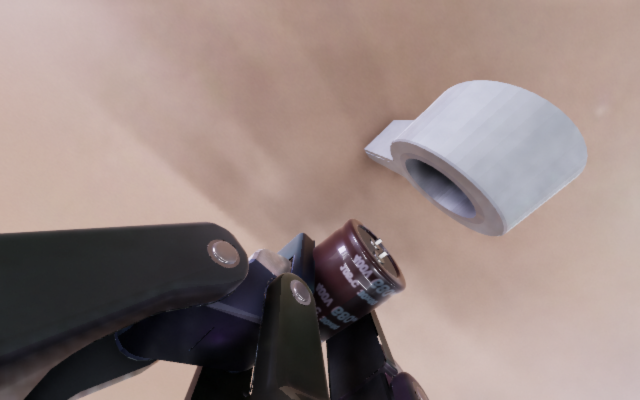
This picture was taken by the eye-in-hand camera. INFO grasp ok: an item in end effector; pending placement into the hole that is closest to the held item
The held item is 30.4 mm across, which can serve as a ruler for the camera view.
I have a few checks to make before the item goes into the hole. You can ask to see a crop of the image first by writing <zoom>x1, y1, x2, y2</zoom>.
<zoom>250, 70, 580, 400</zoom>
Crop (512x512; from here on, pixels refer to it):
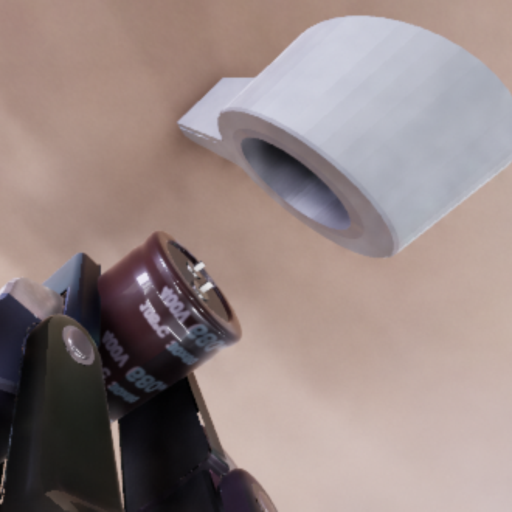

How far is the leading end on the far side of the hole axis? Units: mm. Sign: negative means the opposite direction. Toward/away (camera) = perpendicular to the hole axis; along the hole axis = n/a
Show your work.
Leading end at (207, 272), hole at (289, 183)
Gap along the axis ≈ 29.3 mm
Pushed straight in, it lands at (307, 185)
Its miss has a component of 9.7 px closer to the camera
Scale that way ≈ 1.37 px/mm
Offset = 9.7 / 1.37 = 7.1 mm
=> -7.1

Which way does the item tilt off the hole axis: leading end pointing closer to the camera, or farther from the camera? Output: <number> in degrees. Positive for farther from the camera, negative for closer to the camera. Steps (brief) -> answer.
Leading end at (207, 272)
30 mm back along its center line: (115, 339)
If it were straight, that would be at (115, 351)
The difference has a component of 5.7 px farther from the camera
At about 1.63 px/mm, that's 5.7 / 1.63 = 3.5 mm
Its back end leans asin(3.5 / 30) = 7° that way, so its leading end points closer to the camera
=> -7

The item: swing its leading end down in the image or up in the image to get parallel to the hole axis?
up

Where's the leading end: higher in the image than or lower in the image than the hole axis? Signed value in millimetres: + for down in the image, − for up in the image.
2.9

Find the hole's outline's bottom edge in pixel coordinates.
(344, 229)

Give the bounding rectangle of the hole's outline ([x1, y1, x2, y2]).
[241, 137, 350, 229]

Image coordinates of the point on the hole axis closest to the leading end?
(199, 261)
